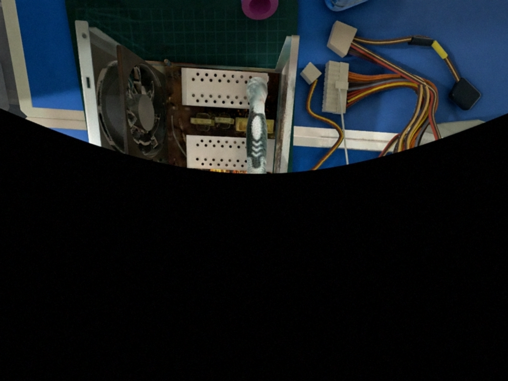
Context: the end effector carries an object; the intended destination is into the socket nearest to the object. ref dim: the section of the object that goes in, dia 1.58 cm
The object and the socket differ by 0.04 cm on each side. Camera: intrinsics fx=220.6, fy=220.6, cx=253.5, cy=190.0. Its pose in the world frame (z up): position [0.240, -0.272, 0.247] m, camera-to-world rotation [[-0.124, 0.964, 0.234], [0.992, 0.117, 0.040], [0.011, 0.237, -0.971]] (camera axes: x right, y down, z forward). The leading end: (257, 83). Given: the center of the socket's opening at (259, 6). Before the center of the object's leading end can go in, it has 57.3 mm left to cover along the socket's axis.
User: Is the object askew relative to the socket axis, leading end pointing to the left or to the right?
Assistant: Right
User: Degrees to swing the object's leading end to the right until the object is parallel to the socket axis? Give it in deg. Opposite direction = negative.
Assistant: -3
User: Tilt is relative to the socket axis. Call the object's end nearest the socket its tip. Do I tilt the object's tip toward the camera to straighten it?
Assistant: Yes.
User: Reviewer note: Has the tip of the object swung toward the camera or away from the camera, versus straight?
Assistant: The tip has swung 14° away from the camera.
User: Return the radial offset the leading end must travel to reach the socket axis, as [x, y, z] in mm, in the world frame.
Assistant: [-0.9, 5.3, -0.2]
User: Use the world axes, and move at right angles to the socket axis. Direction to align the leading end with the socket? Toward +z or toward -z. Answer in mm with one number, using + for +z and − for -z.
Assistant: -0.2
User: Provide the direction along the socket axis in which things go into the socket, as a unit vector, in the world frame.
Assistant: [-0.96, -0.17, -0.22]
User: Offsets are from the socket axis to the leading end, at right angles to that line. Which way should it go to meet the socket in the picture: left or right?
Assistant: Right
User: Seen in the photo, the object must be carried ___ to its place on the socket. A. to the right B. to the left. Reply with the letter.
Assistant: A
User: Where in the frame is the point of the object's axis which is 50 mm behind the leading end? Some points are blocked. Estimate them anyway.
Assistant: (256, 145)
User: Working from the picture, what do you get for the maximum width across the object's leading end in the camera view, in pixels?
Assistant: 20 px
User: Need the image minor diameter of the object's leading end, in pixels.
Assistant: 14 px
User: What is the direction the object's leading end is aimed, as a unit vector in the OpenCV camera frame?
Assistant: [0.01, -0.98, 0.22]
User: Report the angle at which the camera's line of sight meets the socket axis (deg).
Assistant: 51°
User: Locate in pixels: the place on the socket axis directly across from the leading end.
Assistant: (264, 83)
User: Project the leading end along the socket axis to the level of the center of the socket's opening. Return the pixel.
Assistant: (252, 6)
